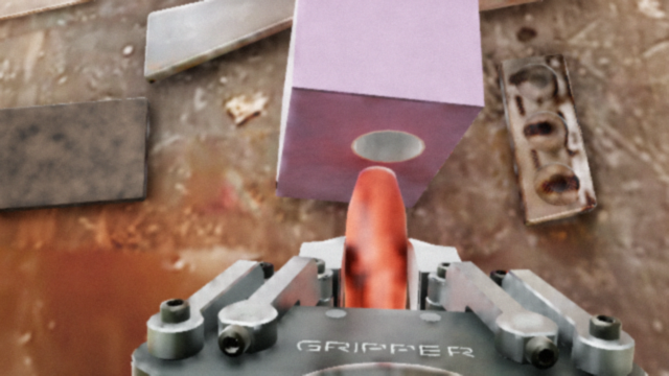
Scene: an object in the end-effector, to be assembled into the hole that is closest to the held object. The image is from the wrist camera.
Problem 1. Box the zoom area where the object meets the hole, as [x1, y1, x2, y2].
[260, 110, 500, 350]
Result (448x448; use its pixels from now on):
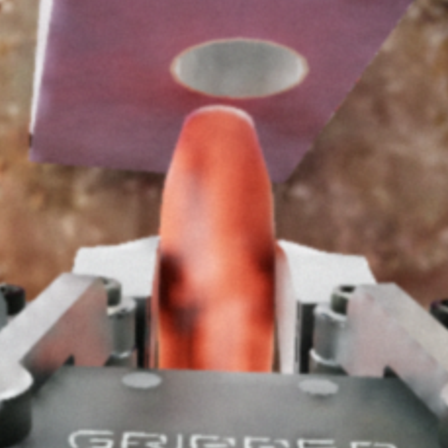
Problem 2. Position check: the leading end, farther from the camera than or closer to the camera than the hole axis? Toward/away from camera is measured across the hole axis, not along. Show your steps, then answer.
Leading end at (218, 124), hole at (238, 70)
Gap along the axis ≈ 6.0 mm
Pushed straight in, it lands at (218, 97)
Its miss has a component of 27.6 px farther from the camera
Scale that way ≈ 2.18 px/mm
Offset = 27.6 / 2.18 = 12.7 mm
Answer: farther
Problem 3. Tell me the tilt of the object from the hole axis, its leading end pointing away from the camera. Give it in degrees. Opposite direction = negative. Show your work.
If it were straight, the object would be seen about 66° from end-on
It's seen about 58° from end-on
Its rear end leans 66 - 58 = 8° closer to the camera, so its leading end points farther from the camera
Answer: +8
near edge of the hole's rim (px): (239, 40)
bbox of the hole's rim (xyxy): [174, 40, 303, 97]
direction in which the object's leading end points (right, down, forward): [0.05, -0.85, 0.52]
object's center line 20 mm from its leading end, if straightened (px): (217, 219)
